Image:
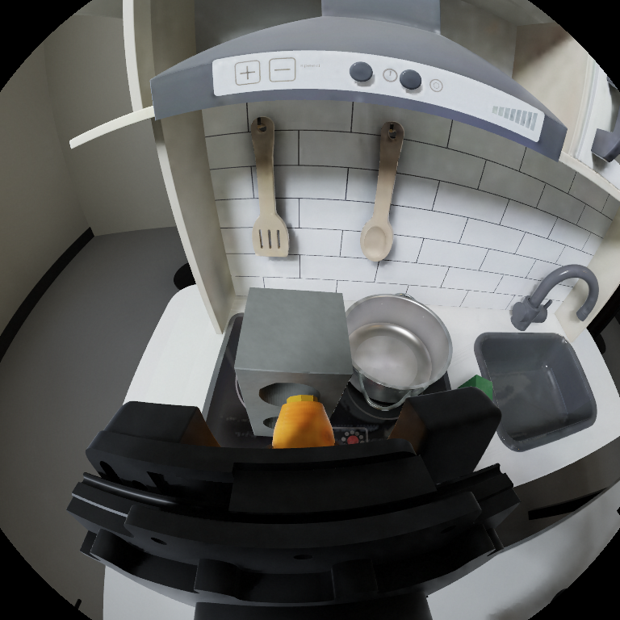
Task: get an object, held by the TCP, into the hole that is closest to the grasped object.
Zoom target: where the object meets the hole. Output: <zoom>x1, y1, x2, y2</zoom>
<zoom>220, 320, 380, 480</zoom>
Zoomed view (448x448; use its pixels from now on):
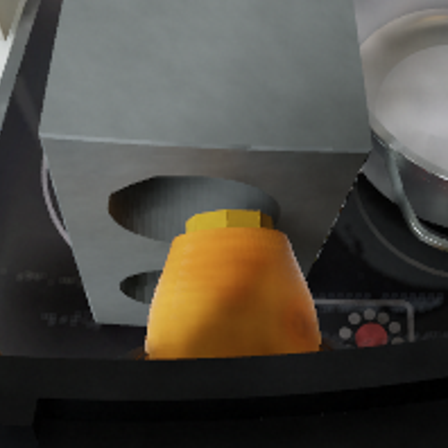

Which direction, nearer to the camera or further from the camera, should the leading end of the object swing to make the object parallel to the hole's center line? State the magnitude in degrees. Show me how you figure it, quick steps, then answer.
If it were straight, the object would be seen about 67° from end-on
It's seen about 75° from end-on
Its back end leans 75 - 67 = 8° further from the camera, so its leading end points nearer to the camera
=> 8° further

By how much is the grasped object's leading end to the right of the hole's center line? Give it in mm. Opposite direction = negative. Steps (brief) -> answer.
Leading end at [229, 219], hole at [193, 213]
Gap along the axis ≈ 1.7 mm
Pushed straight in, it lands at [229, 212]
Its miss has a component of 36.0 px to the right
Scale that way ≈ 4.55 px/mm
Offset = 36.0 / 4.55 = 7.9 mm
=> 7.9

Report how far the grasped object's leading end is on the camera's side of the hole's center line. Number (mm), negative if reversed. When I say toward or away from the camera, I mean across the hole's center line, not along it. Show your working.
Leading end at [229, 219], hole at [193, 213]
Gap along the axis ≈ 1.7 mm
Pushed straight in, it lands at [229, 212]
Its miss has a component of 1.3 px nearer to the camera
Scale that way ≈ 1.8 px/mm
Offset = 1.3 / 1.8 = 0.7 mm
=> 0.7

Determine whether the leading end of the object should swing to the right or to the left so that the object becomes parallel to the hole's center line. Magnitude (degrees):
2° right

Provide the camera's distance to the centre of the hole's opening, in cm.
16.4 cm

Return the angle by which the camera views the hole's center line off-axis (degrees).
66

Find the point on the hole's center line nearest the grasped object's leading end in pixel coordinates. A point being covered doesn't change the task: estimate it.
[192, 220]
